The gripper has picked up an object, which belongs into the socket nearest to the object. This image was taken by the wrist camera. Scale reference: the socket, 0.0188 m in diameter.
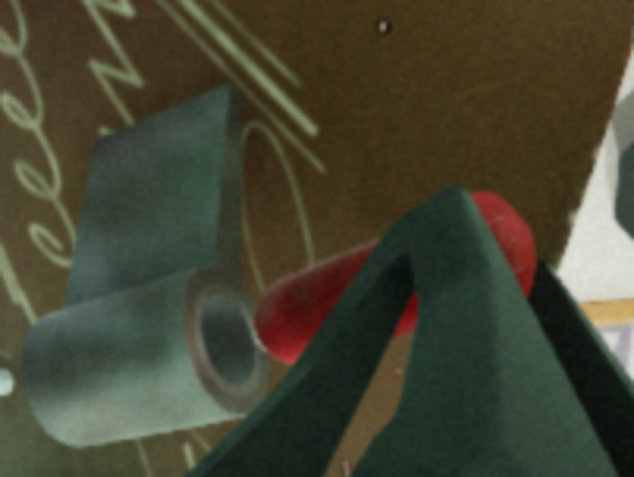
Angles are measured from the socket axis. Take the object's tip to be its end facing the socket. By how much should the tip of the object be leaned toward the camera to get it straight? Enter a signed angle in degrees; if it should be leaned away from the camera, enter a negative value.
26°

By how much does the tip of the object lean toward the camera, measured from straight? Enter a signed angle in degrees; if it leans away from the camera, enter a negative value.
-26°

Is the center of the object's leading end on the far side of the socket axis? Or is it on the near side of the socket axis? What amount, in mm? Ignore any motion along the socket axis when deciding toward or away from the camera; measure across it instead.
8.1 mm to the far side

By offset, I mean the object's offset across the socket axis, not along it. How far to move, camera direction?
8.1 mm toward the camera.
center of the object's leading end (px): [267, 331]
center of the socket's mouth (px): [229, 339]
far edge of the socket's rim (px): [251, 334]
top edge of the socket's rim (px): [216, 294]
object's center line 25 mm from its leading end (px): [341, 305]
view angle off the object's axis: 35°
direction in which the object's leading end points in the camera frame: [-0.68, 0.37, 0.64]
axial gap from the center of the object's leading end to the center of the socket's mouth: 4.8 mm
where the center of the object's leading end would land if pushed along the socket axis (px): [248, 336]
